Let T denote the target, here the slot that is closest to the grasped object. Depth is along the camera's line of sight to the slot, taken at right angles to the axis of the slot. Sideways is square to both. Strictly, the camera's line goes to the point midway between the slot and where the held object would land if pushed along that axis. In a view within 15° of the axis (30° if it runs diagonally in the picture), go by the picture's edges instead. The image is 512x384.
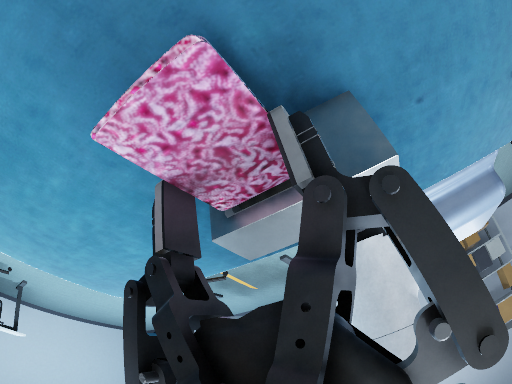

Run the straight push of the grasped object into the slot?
No. Tilt the grasped object's rear end 4.4 deg right and 4.2 deg to the far side, pivoting on its leading end. Move the grasped object 5.4 mm right. Then guide it straight in.
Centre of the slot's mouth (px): (275, 187)
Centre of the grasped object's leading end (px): (262, 187)
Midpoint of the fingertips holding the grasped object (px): (224, 161)
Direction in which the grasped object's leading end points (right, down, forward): [0.51, 0.37, 0.78]
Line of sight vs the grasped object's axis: 38.3 deg
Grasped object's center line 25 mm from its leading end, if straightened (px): (238, 163)
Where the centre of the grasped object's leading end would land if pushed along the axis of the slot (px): (269, 193)
